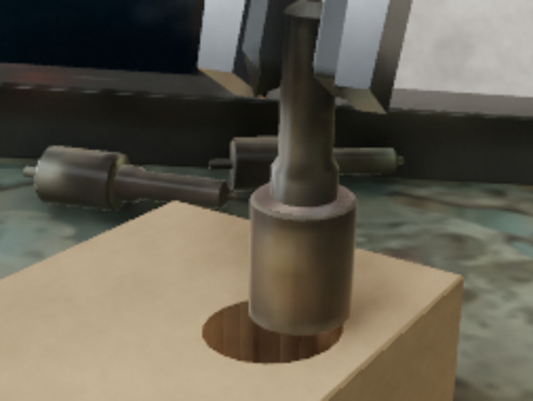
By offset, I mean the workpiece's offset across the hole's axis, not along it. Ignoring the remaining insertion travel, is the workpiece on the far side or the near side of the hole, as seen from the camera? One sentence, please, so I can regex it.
It is on the far side.
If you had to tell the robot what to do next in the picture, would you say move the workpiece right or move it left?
I'd say move it left.
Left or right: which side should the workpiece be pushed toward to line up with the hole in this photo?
left
